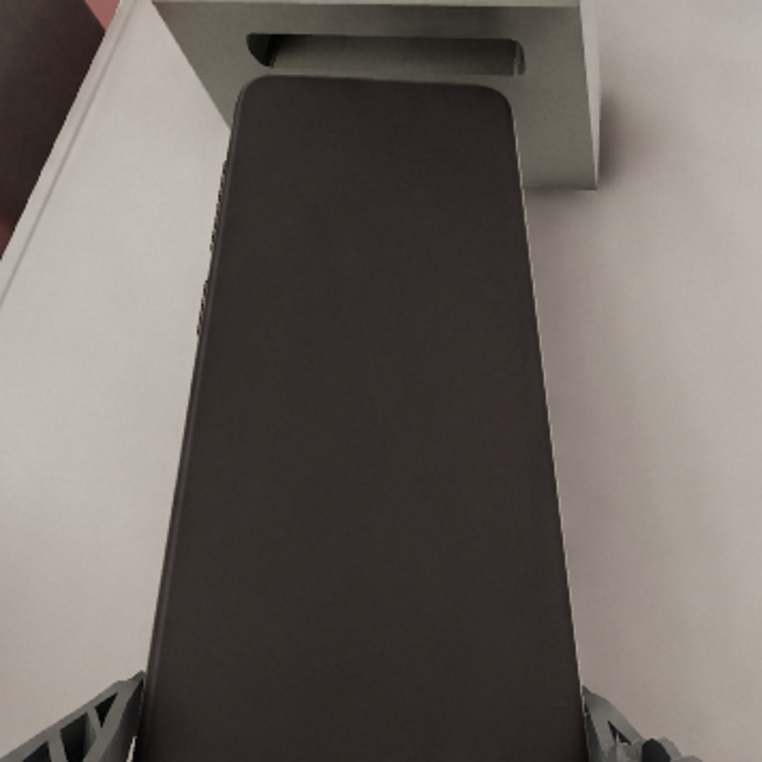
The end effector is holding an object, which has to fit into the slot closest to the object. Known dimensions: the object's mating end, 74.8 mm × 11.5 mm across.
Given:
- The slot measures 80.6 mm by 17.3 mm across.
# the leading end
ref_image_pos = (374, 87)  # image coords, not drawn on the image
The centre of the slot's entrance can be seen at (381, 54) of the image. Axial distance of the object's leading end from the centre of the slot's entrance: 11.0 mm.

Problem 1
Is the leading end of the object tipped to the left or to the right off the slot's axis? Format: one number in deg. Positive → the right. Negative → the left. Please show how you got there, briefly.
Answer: Leading end at (374, 87)
50 mm back along its center line: (372, 253)
If it were straight, that would be at (335, 262)
The difference has a component of 33.1 px to the right
At about 4.21 px/mm, that's 33.1 / 4.21 = 7.9 mm
Its rear end leans asin(7.9 / 50) = 9° that way, so its leading end points to the left
=> -9
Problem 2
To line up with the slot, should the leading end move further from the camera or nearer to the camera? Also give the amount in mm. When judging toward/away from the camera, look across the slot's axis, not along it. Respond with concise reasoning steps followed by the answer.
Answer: Leading end at (374, 87), slot at (381, 54)
Gap along the axis ≈ 11.0 mm
Pushed straight in, it lands at (381, 54)
Its miss has a component of 0.1 px further from the camera
Scale that way ≈ 1.97 px/mm
Offset = 0.1 / 1.97 = 0.1 mm
=> nearer, 0.1 mm
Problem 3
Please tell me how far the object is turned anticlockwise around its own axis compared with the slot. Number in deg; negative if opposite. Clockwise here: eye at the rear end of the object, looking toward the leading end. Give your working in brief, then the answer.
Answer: Across its leading end, its midline runs from (256, 81) to (491, 92)
Matched to the slot, that would run from (260, 101) to (491, 72)
So it's rolled about 15° clockwise
=> -15
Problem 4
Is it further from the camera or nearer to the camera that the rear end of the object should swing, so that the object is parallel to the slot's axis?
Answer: further
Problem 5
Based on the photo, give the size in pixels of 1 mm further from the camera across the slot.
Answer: 2.0
